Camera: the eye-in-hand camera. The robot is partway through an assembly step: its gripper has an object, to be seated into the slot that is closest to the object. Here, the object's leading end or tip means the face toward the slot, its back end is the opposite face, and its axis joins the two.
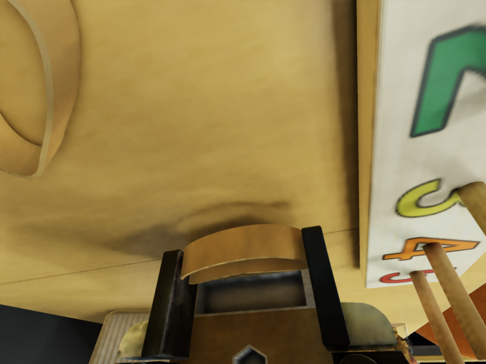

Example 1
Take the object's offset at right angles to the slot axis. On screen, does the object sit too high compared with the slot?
Yes

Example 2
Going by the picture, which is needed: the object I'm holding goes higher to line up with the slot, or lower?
lower

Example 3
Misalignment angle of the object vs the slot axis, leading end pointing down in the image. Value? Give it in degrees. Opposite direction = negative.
0

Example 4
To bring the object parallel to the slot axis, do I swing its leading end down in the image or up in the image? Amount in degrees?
0°
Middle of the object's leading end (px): [245, 262]
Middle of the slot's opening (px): [247, 292]
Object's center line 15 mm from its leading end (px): [234, 248]
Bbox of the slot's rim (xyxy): [195, 270, 306, 314]
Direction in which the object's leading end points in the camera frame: [0.30, 0.60, 0.74]
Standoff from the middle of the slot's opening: 33.2 mm
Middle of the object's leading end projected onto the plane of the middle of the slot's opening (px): [263, 283]
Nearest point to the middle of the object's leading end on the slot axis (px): [225, 273]
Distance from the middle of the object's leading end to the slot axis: 9.7 mm
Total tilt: 0°
